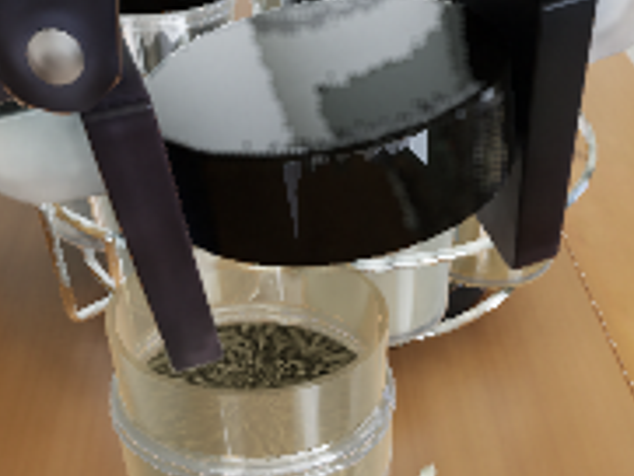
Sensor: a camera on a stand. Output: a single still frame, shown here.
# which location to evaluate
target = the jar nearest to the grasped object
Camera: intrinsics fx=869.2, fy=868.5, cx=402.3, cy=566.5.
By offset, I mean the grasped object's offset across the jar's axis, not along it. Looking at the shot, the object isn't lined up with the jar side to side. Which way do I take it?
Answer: Left

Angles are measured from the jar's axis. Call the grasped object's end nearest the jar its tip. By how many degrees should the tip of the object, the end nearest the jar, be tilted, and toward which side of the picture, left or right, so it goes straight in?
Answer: 11° to the left

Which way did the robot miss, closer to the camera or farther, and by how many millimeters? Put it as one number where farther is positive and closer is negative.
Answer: +2 mm

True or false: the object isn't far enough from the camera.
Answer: False

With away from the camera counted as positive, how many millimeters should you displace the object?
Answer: -2 mm
